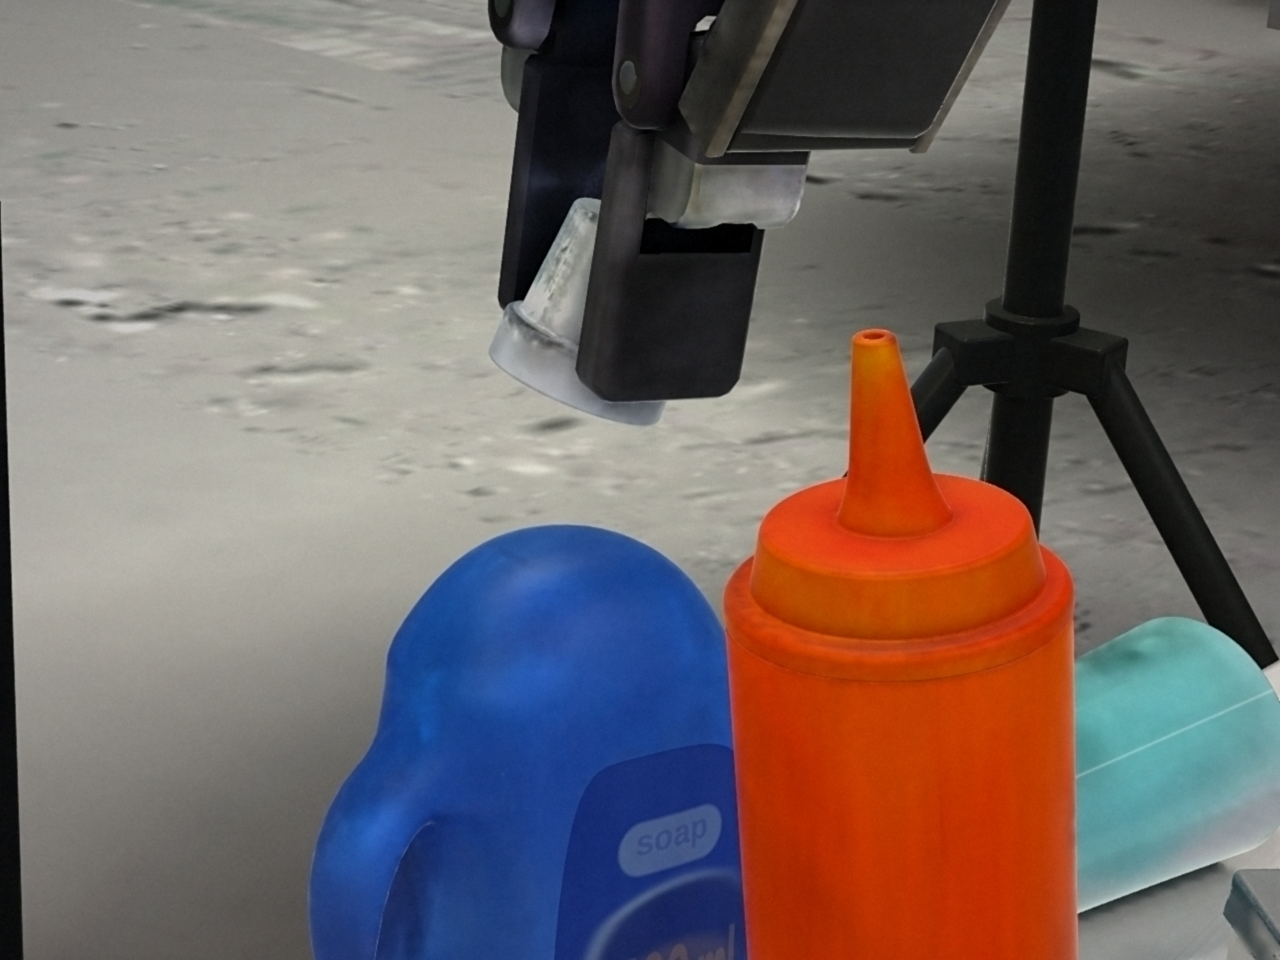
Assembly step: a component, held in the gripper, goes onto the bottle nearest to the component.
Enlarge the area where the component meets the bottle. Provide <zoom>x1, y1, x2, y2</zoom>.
<zoom>430, 290, 790, 650</zoom>
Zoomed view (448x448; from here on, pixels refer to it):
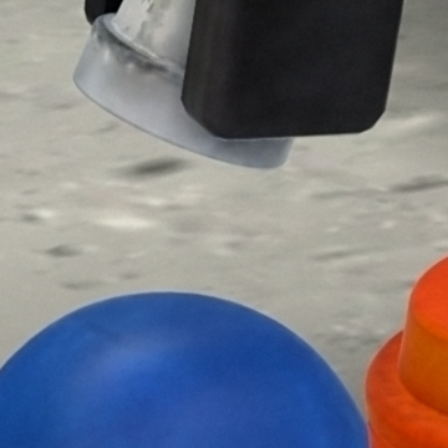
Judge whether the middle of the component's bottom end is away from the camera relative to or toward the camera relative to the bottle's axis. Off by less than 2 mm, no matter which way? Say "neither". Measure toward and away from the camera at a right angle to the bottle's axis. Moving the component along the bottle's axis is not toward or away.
Toward
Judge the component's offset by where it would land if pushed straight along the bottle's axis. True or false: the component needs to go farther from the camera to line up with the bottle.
True
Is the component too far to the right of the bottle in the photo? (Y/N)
Y
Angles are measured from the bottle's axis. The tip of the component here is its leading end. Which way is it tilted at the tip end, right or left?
left
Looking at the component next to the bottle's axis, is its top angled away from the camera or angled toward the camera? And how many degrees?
Away, 5.9°
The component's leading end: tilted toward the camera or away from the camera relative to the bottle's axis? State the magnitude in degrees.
Toward, 5.9°
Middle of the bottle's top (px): [155, 309]
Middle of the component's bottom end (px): [178, 120]
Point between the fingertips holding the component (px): [231, 76]
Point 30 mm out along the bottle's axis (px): [167, 58]
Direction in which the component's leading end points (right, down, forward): [-0.38, 0.89, 0.24]
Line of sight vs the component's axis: 77.4°
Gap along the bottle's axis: 24.2 mm
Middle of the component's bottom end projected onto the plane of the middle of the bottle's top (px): [168, 323]
